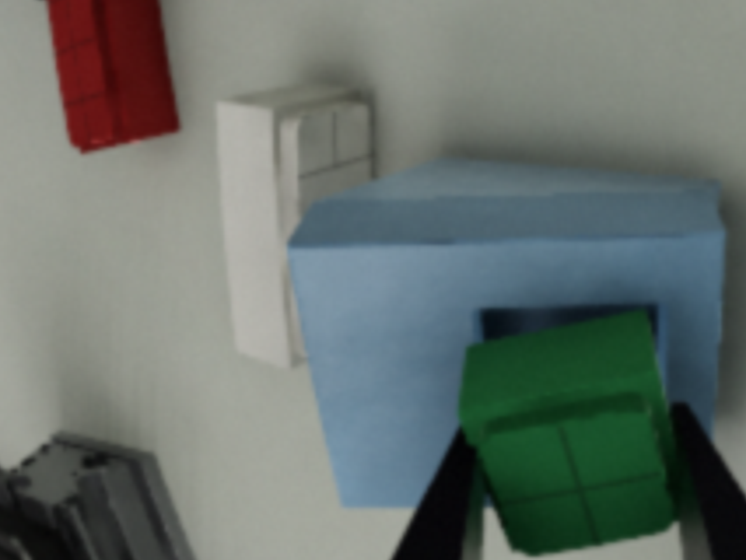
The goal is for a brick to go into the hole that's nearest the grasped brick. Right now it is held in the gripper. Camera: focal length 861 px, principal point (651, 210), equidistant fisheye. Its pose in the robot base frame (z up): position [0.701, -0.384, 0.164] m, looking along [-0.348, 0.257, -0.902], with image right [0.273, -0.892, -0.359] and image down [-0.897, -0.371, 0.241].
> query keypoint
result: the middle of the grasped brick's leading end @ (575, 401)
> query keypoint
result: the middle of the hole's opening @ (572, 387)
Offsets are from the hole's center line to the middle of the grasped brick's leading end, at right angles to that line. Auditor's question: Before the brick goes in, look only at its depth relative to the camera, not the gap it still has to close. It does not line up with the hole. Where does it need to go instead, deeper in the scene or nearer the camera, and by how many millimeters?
Deeper in the scene, 2 mm
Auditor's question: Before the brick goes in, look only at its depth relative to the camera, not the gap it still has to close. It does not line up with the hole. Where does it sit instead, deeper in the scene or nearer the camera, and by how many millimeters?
Nearer the camera, 2 mm
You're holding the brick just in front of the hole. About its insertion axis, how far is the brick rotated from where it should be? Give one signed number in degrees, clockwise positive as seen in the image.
-11.4°
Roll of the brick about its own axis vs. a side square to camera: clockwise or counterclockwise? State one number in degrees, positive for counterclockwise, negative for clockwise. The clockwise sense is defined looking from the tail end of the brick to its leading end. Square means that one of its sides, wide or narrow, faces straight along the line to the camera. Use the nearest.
+10.8
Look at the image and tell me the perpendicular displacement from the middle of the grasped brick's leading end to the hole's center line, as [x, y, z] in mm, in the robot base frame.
[-1.8, -0.1, 0.0]
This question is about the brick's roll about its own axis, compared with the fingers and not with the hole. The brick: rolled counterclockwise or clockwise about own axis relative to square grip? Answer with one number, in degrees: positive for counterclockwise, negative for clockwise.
+12.7
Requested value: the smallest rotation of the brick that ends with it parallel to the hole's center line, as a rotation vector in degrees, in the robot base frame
[0, 0, 0]
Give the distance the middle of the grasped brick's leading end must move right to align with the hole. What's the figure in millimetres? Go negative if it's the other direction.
0
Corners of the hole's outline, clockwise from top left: (471, 308), (668, 302), (663, 454), (487, 462)
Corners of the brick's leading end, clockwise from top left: (464, 345), (646, 308), (677, 450), (513, 482)
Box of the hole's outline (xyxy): [471, 302, 668, 462]
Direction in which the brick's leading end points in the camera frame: [-0.10, -0.39, 0.92]
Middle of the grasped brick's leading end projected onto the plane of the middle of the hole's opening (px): (574, 379)
